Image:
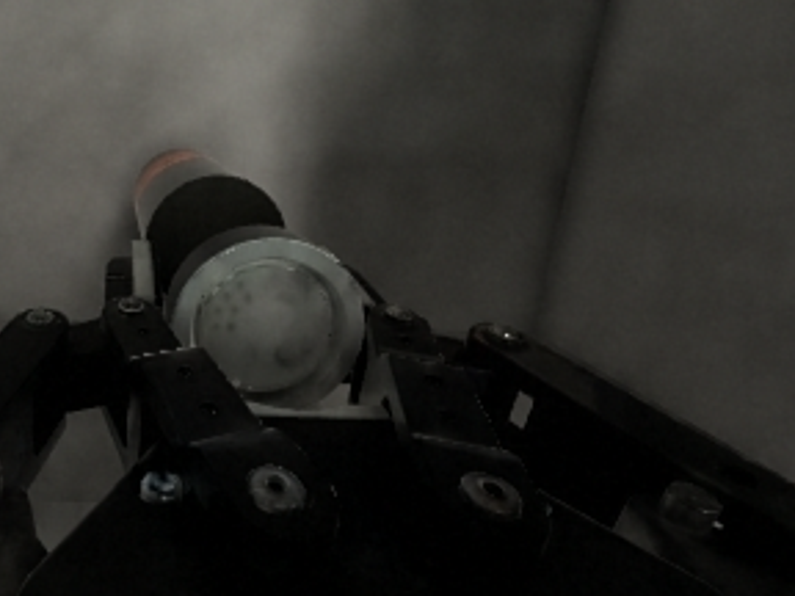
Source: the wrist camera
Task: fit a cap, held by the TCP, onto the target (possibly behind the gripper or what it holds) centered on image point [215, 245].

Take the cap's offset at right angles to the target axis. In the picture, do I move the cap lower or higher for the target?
Move it higher in the picture.
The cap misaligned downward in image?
Yes
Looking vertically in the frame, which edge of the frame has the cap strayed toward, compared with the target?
The bottom edge
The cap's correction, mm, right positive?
-3.1 mm
